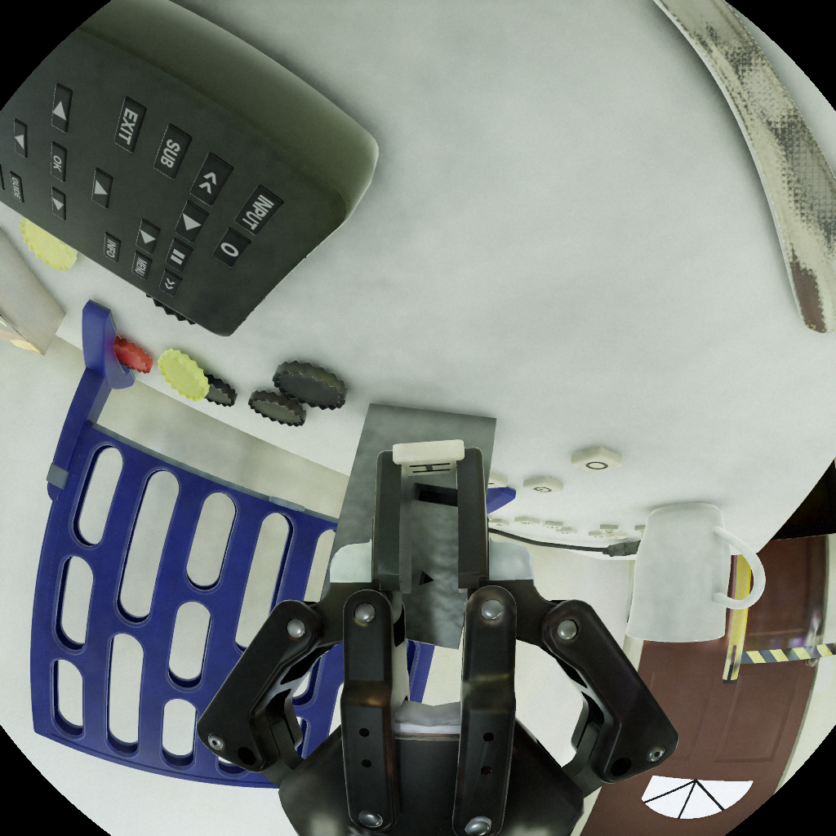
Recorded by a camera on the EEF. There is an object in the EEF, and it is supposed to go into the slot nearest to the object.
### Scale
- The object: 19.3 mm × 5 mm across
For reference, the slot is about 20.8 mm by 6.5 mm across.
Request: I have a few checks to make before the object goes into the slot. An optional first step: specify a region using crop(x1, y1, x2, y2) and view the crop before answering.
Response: crop(360, 420, 480, 540)
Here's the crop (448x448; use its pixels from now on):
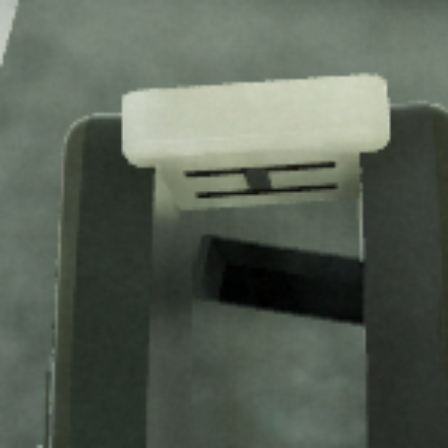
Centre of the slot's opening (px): (303, 282)
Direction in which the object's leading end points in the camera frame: [0.10, 0.37, 0.93]
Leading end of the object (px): (269, 178)
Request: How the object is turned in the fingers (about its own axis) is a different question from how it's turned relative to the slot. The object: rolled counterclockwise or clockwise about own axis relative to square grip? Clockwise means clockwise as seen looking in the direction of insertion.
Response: Counterclockwise
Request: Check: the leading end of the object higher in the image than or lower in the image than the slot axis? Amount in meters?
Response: 0.003 m higher
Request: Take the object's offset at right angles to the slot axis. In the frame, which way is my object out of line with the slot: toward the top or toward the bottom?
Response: top
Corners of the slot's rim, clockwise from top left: (210, 237), (408, 267), (398, 328), (198, 296)
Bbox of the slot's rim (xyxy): [198, 237, 408, 328]
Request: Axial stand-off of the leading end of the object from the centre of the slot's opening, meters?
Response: Unclear from nearly end-on: about 0.020 to 0.034 m. A side view would help.
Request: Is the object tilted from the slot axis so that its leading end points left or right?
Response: Left
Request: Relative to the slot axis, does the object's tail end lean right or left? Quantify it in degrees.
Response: 2° right
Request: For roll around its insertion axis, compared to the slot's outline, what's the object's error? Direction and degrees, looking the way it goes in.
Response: Counterclockwise 13°
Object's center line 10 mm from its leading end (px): (261, 148)
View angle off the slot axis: 13°
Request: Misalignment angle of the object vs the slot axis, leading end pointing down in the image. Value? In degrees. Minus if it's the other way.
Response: -3
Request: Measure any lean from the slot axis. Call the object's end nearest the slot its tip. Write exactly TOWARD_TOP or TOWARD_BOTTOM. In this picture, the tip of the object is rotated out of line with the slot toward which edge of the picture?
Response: TOWARD_TOP
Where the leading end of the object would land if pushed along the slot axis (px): (296, 254)
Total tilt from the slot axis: 4°
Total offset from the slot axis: 0.003 m
